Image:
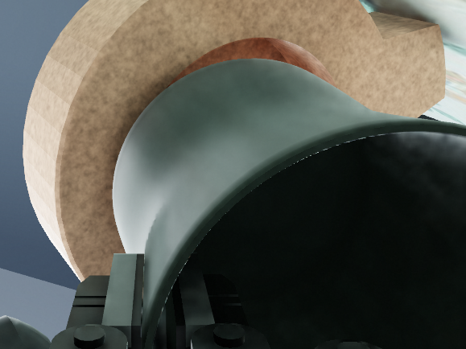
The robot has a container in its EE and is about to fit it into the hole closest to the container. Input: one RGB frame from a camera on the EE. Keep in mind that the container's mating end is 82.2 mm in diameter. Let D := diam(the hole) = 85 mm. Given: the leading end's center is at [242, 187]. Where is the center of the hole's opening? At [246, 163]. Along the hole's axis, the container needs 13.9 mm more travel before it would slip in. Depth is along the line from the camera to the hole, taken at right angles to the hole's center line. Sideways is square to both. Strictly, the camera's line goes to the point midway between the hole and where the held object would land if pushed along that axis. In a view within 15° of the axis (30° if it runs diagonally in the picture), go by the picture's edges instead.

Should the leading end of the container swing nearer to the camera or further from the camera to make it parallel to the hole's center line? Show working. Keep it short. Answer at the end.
Leading end at [242, 187]
50 mm back along its center line: [297, 254]
If it were straight, that would be at [350, 257]
The difference has a component of 38.9 px nearer to the camera
At about 2.76 px/mm, that's 38.9 / 2.76 = 14.1 mm
Its tail end leans asin(14.1 / 50) = 16° that way, so its leading end points further from the camera
Answer: nearer

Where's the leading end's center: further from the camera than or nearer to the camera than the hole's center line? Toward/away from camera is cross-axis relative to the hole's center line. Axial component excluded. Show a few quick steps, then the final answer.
Leading end at [242, 187], hole at [246, 163]
Gap along the axis ≈ 13.9 mm
Pushed straight in, it lands at [219, 172]
Its miss has a component of 17.6 px nearer to the camera
Scale that way ≈ 2.35 px/mm
Offset = 17.6 / 2.35 = 7.5 mm
Answer: nearer

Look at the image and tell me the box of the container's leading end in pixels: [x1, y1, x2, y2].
[112, 57, 365, 303]

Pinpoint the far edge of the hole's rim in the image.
[321, 211]

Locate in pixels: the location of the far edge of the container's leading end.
[336, 250]

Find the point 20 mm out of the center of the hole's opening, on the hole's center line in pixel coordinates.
[281, 184]

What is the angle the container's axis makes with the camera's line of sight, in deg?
25°

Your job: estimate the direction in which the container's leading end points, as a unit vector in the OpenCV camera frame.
[-0.15, -0.27, 0.95]

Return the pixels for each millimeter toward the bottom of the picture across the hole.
3.0
